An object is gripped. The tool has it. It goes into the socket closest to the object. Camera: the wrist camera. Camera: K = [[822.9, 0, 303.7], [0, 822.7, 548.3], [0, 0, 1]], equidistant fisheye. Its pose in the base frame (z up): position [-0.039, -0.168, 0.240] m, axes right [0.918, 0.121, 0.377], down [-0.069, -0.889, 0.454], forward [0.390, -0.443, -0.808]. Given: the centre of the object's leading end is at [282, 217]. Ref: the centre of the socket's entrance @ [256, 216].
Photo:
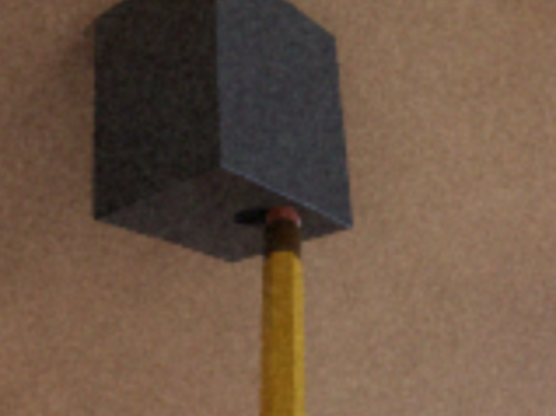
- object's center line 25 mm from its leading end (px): [282, 304]
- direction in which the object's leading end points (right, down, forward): [-0.02, -0.91, 0.42]
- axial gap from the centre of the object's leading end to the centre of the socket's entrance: 4.2 mm
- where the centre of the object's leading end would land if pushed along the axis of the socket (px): [281, 199]
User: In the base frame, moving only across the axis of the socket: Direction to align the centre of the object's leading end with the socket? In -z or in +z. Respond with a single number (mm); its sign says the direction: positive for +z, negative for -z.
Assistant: -9.5
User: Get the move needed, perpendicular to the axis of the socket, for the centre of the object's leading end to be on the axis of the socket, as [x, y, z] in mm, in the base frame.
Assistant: [-1.7, -4.9, -9.5]
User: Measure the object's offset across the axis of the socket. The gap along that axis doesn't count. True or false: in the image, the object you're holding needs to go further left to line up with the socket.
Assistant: True
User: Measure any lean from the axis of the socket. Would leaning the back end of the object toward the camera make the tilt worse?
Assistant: Yes
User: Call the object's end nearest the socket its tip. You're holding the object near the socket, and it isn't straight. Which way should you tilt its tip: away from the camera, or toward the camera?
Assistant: toward
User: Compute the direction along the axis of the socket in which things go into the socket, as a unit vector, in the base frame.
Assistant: [0.00, 0.89, -0.46]
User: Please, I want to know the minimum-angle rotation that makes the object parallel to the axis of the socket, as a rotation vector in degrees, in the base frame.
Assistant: [23, 6, 11]
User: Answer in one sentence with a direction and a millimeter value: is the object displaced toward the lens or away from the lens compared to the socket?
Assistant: It is displaced 9.3 mm toward the lens.
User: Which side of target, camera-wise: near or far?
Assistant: Near.
